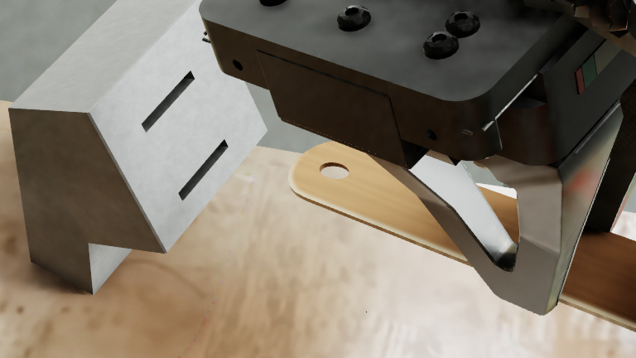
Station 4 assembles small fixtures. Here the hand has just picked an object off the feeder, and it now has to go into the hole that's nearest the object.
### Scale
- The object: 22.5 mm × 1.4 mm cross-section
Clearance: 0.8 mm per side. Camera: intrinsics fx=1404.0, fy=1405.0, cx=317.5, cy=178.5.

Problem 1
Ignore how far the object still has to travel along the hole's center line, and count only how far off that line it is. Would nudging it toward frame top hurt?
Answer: Yes
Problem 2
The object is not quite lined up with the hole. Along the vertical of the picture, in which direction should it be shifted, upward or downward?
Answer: Downward
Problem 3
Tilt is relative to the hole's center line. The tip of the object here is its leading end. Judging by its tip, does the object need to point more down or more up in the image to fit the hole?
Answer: down
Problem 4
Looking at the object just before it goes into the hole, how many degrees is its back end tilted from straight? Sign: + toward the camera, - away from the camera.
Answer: +3.3°
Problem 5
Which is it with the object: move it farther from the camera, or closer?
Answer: Move it farther from the camera, 2.0 mm.
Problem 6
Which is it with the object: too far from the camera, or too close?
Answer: Too close to the camera, 2.0 mm.
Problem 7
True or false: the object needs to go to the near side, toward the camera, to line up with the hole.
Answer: False
